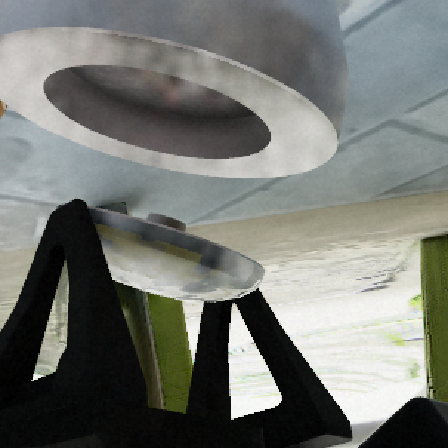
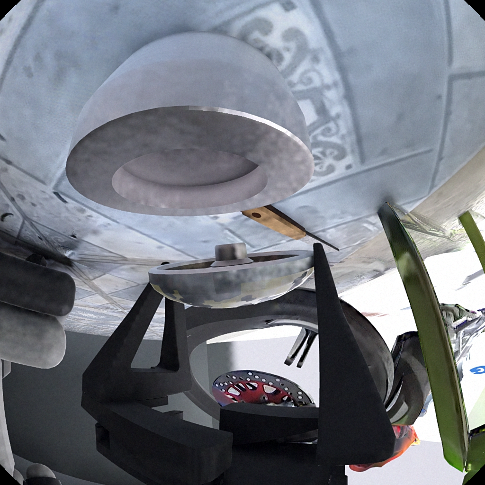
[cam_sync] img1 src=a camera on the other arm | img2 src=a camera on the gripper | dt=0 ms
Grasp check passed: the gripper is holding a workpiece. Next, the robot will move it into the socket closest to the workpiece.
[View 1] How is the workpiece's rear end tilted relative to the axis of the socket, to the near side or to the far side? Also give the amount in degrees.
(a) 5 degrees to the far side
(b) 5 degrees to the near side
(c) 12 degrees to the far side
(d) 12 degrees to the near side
a
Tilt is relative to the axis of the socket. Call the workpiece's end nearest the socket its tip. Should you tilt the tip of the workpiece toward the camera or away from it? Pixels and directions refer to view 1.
away
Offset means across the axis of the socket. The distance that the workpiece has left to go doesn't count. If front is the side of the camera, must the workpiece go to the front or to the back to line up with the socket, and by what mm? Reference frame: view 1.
To the front, 15.7 mm.
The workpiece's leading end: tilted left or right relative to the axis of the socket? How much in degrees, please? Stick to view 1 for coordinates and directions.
Right, 4 degrees
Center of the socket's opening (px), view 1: (157, 117)
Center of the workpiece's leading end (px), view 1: (167, 218)
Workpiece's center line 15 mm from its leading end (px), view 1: (155, 259)
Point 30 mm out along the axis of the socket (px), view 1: (137, 201)
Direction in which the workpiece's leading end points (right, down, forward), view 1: [0.29, -0.95, 0.08]
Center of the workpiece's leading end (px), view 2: (229, 243)
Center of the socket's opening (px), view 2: (189, 187)
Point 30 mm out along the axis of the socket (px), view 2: (190, 246)
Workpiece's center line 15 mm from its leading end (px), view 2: (233, 276)
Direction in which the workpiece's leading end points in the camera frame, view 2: [-0.11, -0.99, 0.01]
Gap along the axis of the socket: 30.0 mm
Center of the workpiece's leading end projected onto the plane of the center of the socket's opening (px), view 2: (226, 182)
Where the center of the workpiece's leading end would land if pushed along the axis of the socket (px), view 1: (185, 138)
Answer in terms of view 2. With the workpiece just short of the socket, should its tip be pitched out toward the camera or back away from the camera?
Back away from the camera
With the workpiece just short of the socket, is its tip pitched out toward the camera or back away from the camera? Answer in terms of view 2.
Out toward the camera
